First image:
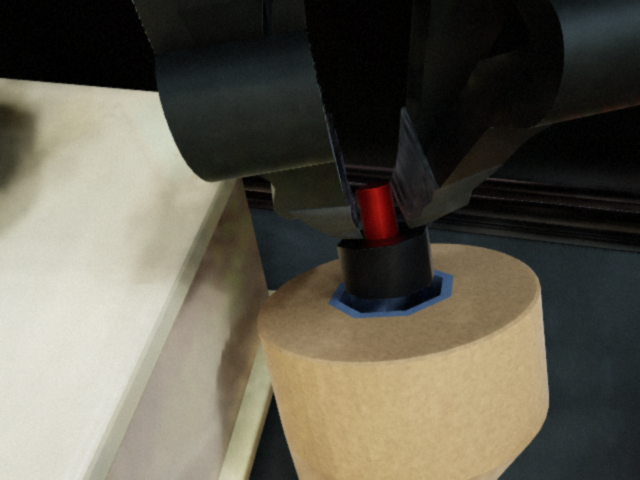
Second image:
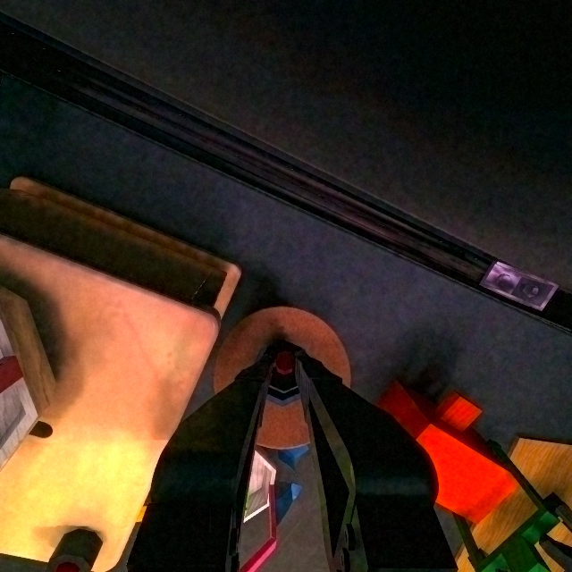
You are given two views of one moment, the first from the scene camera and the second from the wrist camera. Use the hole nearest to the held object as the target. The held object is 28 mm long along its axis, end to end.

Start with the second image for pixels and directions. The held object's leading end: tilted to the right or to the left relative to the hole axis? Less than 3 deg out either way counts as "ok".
ok

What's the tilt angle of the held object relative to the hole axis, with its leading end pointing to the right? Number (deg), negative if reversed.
1

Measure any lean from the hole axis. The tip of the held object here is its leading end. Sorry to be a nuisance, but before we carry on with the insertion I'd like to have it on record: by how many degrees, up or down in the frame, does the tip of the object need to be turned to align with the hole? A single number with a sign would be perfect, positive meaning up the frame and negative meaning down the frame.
+3°

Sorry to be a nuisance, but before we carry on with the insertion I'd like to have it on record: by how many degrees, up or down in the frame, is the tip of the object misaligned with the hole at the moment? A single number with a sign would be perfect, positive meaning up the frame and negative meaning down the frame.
-3°

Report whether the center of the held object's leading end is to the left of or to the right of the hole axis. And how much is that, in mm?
Right, 0.5 mm

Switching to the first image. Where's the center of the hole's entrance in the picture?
(390, 289)

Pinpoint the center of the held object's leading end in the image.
(390, 282)

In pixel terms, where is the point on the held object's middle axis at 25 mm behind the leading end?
(374, 197)

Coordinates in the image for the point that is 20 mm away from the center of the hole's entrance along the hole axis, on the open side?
(379, 221)

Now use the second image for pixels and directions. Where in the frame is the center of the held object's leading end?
(283, 368)

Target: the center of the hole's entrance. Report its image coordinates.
(282, 371)

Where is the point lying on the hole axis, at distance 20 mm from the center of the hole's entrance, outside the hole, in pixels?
(284, 368)

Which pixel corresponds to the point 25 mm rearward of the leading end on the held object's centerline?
(285, 361)

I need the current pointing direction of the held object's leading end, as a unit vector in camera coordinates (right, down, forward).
[-0.03, 0.39, 0.92]

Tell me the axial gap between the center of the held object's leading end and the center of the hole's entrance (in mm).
1.3 mm

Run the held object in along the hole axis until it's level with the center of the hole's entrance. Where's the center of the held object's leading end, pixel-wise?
(283, 368)

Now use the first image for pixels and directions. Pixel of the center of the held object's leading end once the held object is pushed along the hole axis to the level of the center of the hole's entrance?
(391, 287)

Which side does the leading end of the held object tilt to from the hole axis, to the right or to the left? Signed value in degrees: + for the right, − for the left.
1

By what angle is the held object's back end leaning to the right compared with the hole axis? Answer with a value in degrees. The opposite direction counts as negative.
-1
